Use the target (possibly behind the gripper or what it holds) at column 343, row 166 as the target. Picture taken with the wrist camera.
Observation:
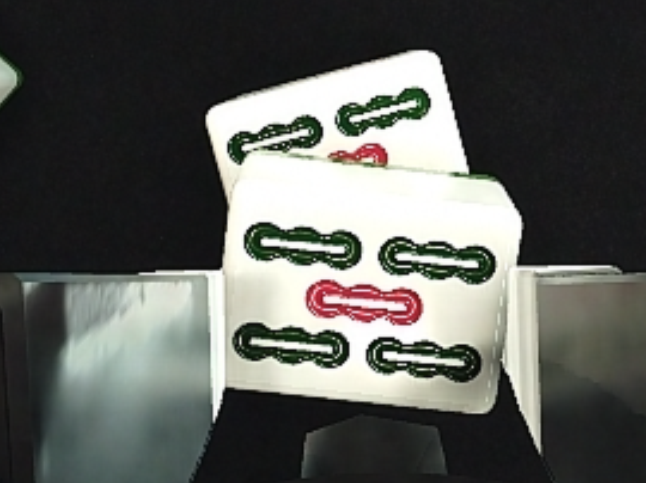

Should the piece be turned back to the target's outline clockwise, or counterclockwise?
counterclockwise
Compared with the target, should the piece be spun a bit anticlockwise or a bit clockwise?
anticlockwise
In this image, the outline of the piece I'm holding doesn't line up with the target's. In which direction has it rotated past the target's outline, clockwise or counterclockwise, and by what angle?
Clockwise, 20.4°.
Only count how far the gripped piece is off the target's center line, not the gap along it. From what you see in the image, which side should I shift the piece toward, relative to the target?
The left
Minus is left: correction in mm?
-3.6 mm
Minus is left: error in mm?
3.6 mm
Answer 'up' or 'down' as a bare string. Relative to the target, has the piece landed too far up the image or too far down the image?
down
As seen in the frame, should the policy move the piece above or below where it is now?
Above
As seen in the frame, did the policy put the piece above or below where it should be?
Below
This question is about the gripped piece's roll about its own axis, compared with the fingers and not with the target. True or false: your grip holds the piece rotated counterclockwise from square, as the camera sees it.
False
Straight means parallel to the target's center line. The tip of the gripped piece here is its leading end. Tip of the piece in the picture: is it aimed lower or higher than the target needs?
higher
